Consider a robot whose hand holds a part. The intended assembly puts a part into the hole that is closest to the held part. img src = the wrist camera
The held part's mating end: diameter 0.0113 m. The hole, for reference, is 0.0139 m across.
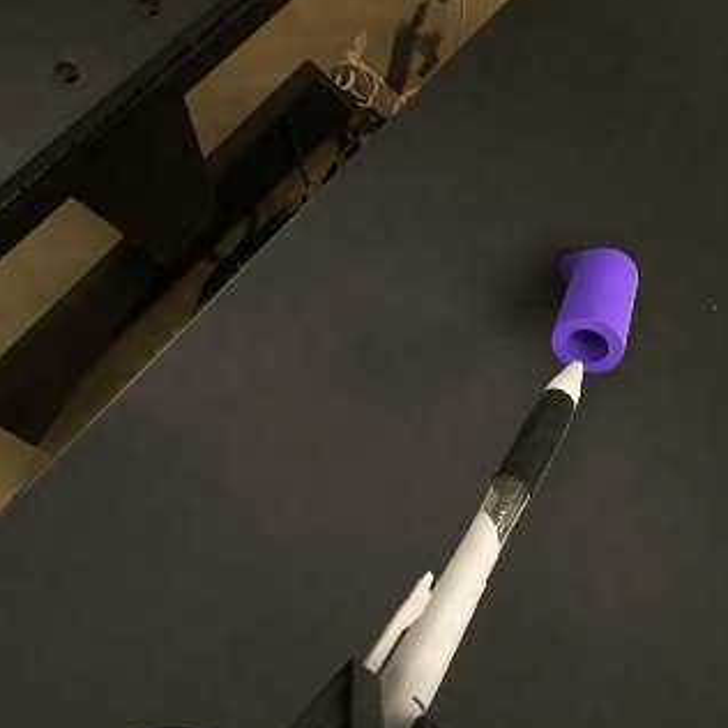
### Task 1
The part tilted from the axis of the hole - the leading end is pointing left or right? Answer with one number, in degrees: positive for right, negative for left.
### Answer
8.2

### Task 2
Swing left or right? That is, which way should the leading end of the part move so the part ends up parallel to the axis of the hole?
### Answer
left

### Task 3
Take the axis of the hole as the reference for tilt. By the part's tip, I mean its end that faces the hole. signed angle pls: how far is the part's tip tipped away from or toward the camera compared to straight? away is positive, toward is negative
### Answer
+4.2°

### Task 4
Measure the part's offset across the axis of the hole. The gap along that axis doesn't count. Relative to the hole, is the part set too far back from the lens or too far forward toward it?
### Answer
Too far back from the lens, 2.2 mm.

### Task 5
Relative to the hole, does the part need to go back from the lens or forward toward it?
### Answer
Forward toward the lens, 2.2 mm.

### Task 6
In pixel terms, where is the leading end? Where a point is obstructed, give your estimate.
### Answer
x=577, y=365

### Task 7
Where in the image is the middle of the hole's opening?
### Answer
x=587, y=346

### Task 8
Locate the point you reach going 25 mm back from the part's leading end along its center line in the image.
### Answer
x=550, y=416

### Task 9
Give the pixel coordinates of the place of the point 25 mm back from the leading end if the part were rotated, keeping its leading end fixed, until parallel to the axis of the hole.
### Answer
x=561, y=424

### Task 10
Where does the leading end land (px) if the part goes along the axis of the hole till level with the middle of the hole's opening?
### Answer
x=581, y=350
